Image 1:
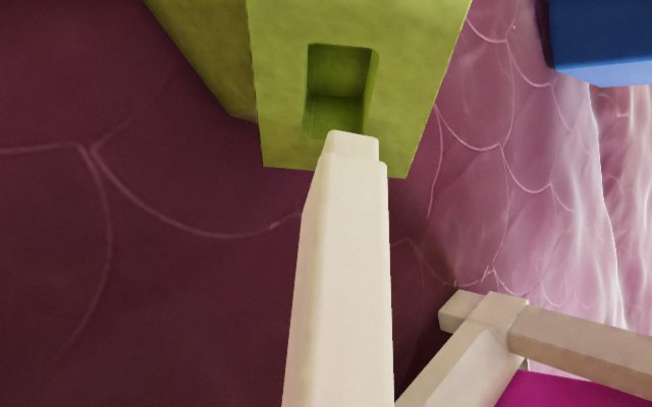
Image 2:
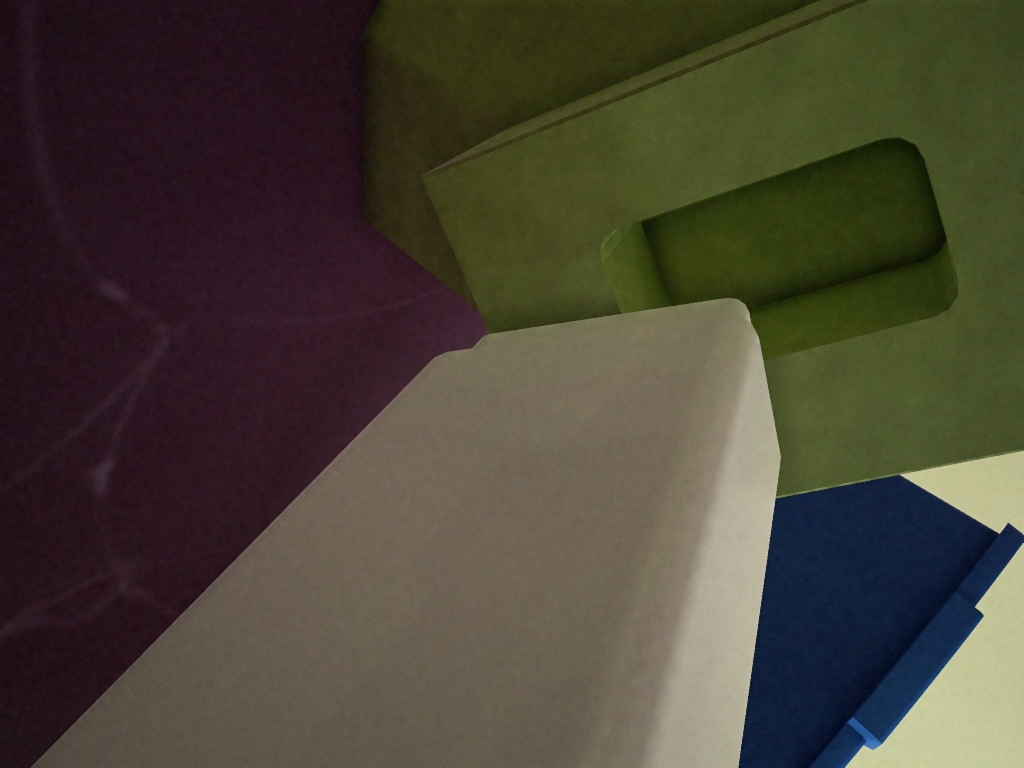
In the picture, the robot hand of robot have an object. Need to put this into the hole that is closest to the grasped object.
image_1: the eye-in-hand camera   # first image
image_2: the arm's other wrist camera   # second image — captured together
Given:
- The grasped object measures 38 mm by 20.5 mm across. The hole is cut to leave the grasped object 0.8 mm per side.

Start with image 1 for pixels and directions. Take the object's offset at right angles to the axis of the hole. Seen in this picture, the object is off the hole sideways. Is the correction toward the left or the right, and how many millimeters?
Toward the left, 3.3 mm
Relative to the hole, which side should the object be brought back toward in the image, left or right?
Left
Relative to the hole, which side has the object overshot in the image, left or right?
Right
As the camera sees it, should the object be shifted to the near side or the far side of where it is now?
the near side
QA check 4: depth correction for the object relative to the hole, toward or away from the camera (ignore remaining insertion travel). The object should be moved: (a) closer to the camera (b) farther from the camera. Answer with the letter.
a
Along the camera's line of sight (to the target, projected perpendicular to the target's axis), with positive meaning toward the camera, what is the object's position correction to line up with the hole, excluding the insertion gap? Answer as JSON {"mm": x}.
{"mm": 19.2}
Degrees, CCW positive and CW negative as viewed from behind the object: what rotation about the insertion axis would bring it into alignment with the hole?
8°
